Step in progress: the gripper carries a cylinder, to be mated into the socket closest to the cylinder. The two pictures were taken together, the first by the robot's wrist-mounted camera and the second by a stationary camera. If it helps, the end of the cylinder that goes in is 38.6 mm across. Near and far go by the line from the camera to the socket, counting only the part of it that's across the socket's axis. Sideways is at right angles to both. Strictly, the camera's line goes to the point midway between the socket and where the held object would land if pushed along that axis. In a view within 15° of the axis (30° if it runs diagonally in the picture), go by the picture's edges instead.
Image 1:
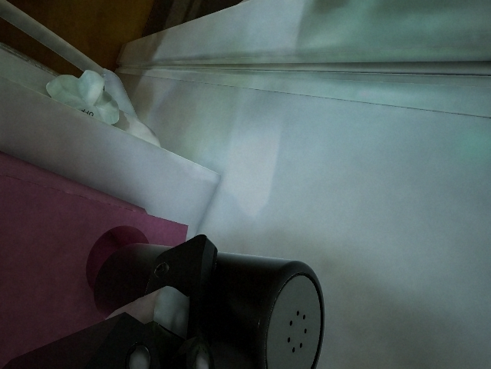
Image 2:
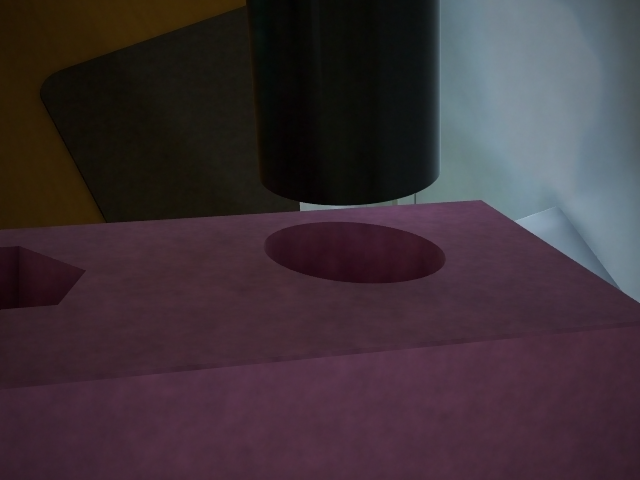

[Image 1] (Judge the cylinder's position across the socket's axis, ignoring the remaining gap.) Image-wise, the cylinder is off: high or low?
Low
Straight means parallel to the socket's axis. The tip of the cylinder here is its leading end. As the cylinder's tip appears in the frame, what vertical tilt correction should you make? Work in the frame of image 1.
Tip tilted down
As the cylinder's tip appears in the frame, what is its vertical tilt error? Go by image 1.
Tip tilted up
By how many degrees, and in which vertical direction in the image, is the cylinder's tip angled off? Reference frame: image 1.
2° up
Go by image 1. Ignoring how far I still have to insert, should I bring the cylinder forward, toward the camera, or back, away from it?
I should bring it back.
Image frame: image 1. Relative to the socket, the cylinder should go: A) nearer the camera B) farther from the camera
B
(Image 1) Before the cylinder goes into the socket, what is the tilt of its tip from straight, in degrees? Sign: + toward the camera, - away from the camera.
-7°
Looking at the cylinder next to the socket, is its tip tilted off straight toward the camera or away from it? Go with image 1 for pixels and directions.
Its tip is tilted off away from the camera.
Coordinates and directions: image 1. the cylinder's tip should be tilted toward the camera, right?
yes
